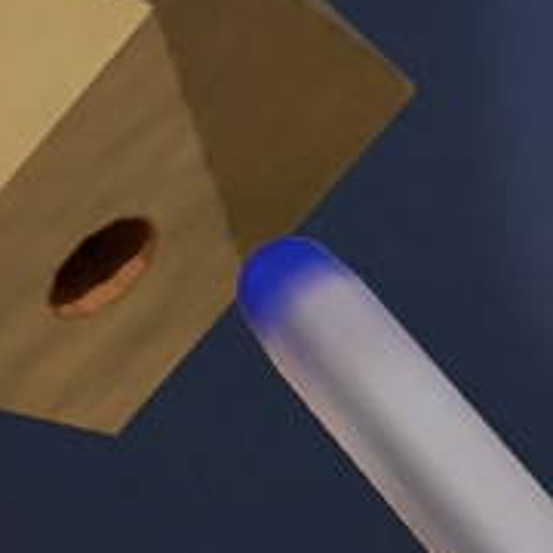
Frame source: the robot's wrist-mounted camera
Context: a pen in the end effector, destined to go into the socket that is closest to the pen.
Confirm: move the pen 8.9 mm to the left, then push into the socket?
No. Tilt the pen's rear end 4.0 degrees to the right, pivoting on its leading end. Then make that move, and guide it straight in.
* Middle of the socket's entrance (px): (103,267)
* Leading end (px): (267,263)
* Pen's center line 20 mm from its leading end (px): (434,459)

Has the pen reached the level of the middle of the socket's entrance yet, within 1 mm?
No
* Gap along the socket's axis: 9.0 mm
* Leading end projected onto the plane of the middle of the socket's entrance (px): (190,185)
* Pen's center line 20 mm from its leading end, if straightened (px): (448,446)
